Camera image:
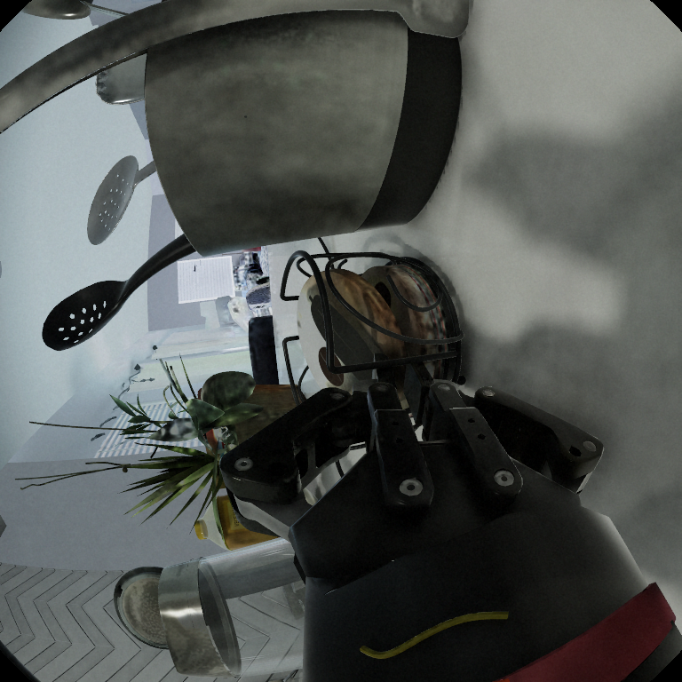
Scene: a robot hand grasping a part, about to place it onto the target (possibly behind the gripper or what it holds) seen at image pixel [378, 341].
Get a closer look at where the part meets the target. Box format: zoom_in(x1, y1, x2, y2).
zoom_in(220, 190, 510, 480)
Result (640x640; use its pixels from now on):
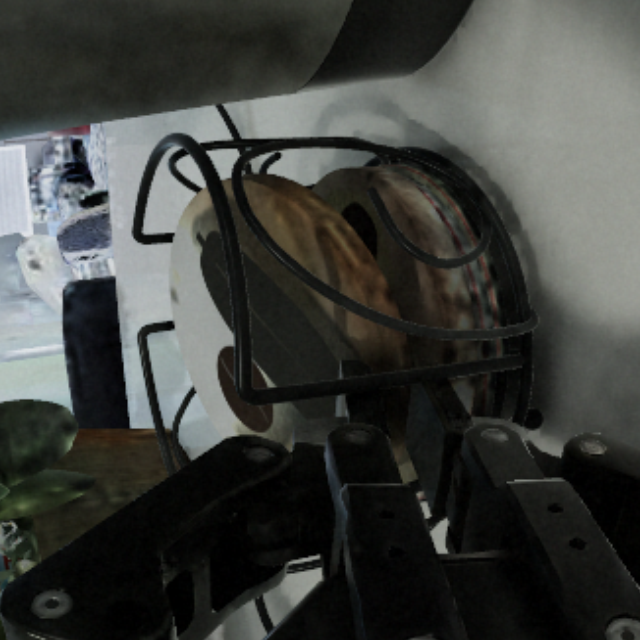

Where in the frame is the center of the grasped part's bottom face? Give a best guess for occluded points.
(285, 341)

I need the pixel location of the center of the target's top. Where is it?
(350, 333)

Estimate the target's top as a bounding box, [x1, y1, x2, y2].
[285, 167, 448, 494]

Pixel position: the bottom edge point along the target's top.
(372, 493)

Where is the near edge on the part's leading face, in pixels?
(402, 315)

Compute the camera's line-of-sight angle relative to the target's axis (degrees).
62

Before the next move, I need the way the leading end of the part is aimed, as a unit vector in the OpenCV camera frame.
[0.78, -0.31, 0.54]

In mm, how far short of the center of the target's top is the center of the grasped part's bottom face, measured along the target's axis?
20.8 mm

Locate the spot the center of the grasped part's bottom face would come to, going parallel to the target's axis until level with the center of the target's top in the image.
(348, 332)

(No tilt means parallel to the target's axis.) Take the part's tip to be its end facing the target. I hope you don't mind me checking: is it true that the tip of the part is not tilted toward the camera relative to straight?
Yes

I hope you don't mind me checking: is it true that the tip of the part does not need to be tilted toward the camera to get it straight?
No

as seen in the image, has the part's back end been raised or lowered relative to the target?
it's been lowered.

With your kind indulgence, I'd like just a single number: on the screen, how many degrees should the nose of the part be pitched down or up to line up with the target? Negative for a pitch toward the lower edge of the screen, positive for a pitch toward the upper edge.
-12°

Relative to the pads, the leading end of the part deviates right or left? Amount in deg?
52° right
